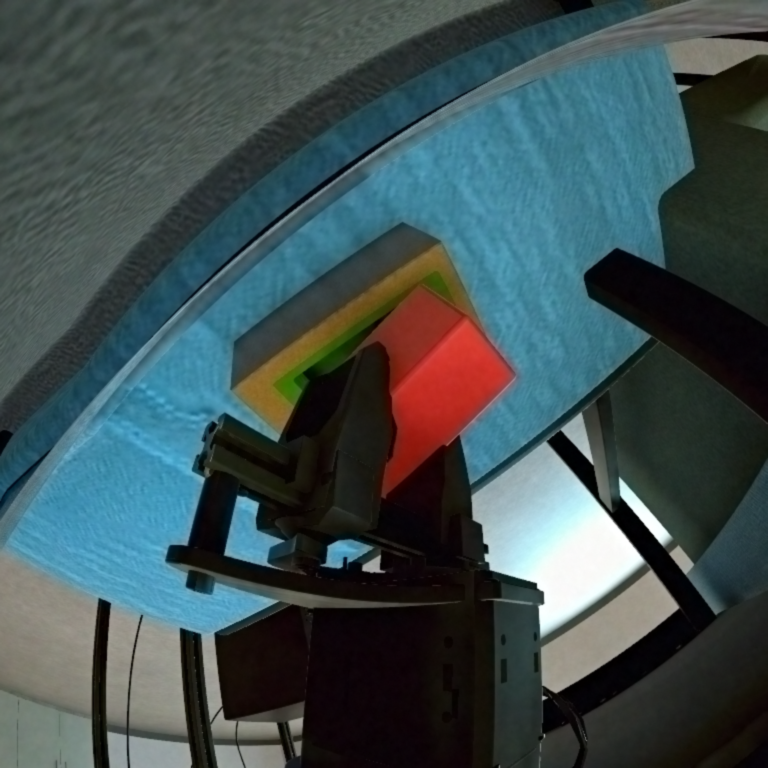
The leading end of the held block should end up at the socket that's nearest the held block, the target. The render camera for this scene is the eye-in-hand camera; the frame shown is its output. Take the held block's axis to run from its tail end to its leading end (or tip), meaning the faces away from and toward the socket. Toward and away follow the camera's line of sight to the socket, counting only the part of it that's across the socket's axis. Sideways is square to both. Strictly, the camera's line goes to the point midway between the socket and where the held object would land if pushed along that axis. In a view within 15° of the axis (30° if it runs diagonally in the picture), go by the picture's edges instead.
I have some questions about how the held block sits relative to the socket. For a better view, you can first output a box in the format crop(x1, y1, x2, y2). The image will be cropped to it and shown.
crop(260, 150, 630, 520)
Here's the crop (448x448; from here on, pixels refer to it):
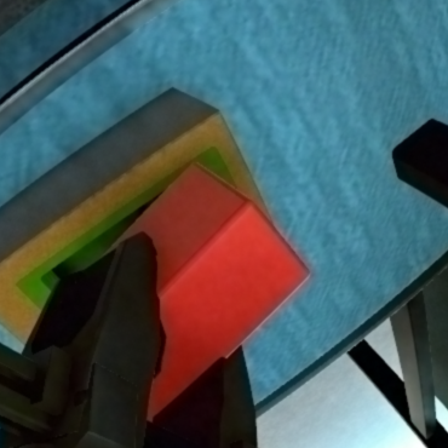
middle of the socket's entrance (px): (142, 255)
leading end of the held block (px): (150, 271)
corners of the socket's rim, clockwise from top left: (38, 278), (200, 166), (237, 235), (92, 333)
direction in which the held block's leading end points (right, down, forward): [-0.32, -0.50, 0.81]
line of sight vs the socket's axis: 34°
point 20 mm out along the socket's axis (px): (162, 289)
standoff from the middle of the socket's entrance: 19.3 mm
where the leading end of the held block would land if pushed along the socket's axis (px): (132, 239)
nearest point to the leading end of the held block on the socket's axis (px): (161, 288)

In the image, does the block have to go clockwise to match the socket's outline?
Yes.

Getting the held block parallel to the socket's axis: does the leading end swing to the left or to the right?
right

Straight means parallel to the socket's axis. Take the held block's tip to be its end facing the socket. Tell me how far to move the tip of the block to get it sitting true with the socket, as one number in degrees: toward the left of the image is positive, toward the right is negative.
-2°

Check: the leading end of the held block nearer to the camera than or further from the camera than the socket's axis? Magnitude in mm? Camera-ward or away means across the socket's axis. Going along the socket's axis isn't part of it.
nearer, 7.2 mm

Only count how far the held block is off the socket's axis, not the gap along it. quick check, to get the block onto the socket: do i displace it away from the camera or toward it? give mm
away from the camera, 7.2 mm
